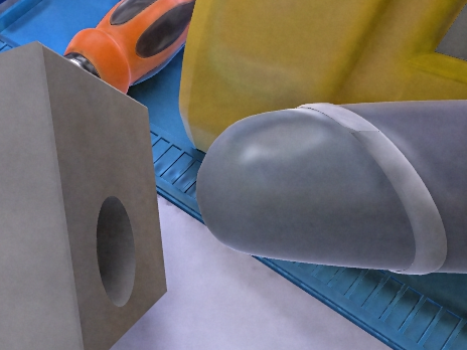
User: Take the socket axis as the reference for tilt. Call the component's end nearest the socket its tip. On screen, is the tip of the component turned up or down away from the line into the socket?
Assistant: up
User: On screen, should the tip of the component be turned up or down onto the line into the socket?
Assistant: down
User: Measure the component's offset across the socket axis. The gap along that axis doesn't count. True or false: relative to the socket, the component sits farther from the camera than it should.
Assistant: False
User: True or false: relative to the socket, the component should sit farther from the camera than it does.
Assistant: True
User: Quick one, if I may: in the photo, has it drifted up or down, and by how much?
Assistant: Up, 12 mm
